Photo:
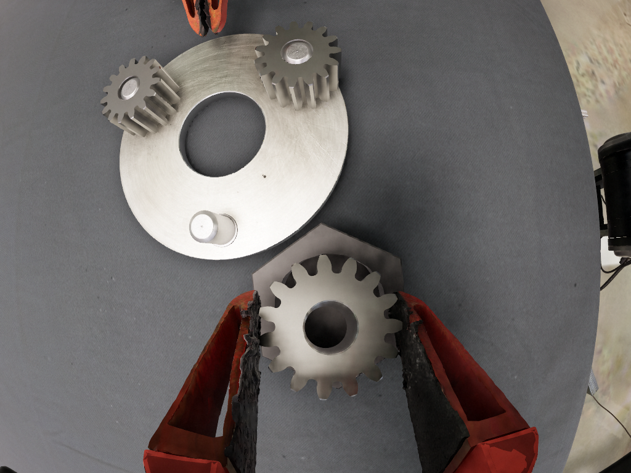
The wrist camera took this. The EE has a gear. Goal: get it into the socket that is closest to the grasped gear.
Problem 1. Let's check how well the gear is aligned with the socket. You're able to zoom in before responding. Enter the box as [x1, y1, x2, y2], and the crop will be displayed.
[230, 190, 490, 450]
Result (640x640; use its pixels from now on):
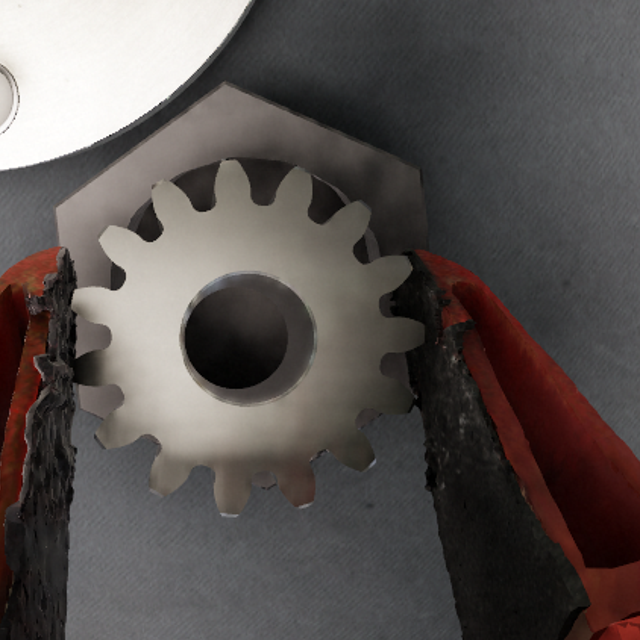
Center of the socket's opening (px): x=247, y=295
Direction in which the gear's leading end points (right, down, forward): [-0.03, 0.28, 0.96]
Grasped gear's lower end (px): x=236, y=338

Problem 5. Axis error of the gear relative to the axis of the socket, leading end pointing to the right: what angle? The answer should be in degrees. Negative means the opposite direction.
-4

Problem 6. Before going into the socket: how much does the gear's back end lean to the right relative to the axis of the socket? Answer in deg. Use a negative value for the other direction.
+4
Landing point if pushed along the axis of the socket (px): x=237, y=323

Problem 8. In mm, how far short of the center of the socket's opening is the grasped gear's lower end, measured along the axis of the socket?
Can't tell exactly when looking along the axis: about 0 to 13 mm. A look from the side would help.
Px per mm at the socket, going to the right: 6.3

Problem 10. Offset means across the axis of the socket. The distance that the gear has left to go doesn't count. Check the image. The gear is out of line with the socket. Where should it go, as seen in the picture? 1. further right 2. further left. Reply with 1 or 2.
1

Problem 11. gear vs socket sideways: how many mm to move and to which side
1.6 mm, right

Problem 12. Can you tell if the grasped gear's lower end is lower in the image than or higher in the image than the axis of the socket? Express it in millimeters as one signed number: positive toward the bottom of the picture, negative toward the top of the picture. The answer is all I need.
+4.5

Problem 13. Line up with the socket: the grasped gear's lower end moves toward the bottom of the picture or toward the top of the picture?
Up

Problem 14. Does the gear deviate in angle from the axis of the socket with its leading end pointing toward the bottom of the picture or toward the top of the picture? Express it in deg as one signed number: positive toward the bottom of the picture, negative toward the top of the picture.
+13

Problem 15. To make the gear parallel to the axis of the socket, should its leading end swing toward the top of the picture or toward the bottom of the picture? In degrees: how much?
Up, 13 deg
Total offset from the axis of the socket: 4.8 mm
